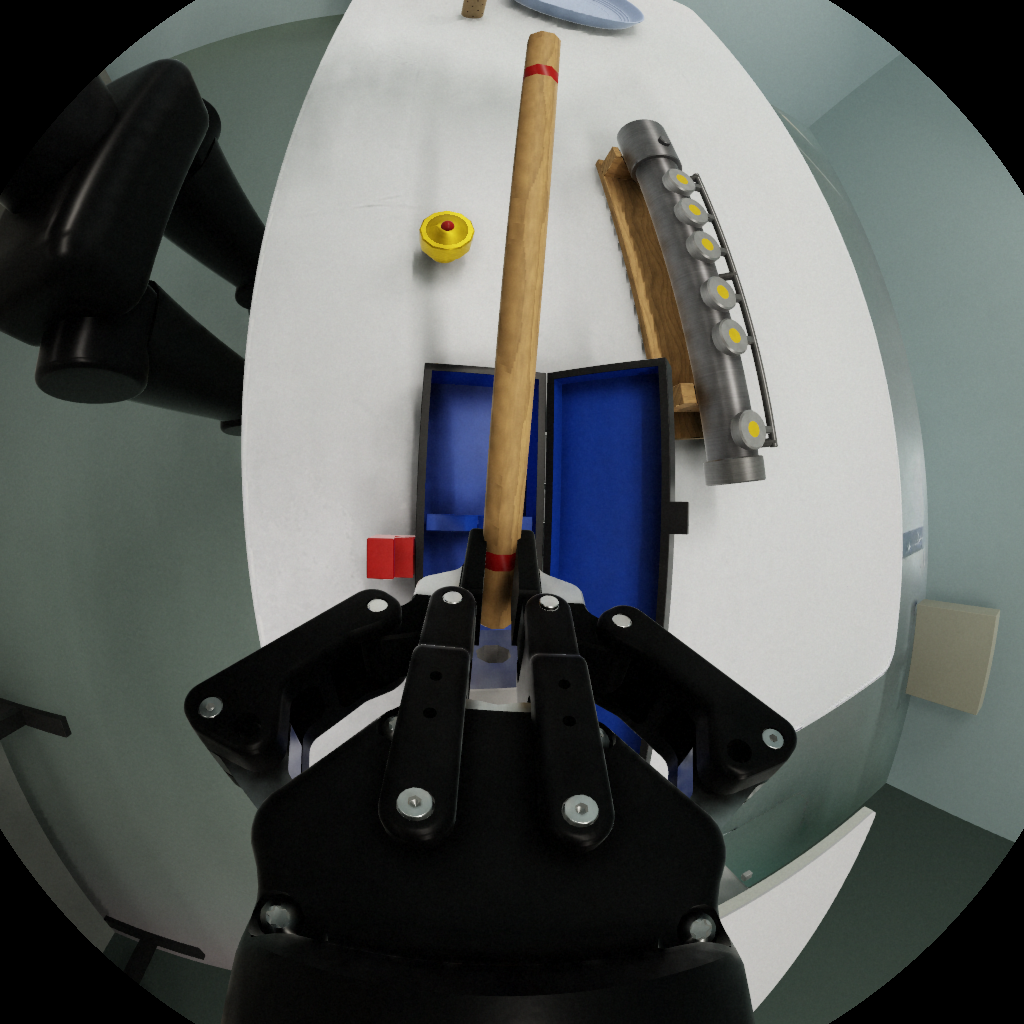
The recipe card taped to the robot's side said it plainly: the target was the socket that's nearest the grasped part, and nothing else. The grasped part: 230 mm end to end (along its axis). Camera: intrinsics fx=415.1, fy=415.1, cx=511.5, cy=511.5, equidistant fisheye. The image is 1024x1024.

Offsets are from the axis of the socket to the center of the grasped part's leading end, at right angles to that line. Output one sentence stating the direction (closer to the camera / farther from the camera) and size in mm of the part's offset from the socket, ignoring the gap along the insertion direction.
The part is 4.2 mm closer to the camera.

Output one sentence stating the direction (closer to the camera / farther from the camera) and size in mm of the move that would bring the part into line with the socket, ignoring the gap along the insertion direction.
Move it 4.2 mm farther from the camera.

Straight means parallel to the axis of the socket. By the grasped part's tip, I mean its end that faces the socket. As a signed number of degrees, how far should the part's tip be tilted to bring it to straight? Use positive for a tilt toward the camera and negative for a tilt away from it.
+4°
